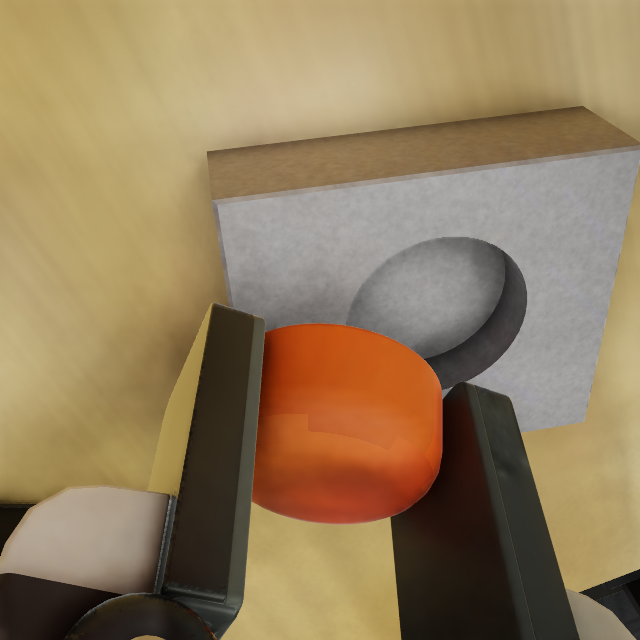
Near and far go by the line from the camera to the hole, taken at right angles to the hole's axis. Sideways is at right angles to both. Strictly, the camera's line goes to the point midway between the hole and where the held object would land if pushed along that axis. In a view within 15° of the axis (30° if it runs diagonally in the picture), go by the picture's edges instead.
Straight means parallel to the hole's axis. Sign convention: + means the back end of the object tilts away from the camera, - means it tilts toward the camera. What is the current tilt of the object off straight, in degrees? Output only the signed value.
+10
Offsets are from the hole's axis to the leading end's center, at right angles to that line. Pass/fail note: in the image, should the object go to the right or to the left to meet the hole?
To the right
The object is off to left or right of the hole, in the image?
Left
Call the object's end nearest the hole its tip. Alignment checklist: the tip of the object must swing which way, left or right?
left
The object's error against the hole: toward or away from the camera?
Toward
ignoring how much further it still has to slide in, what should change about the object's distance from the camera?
make it farther
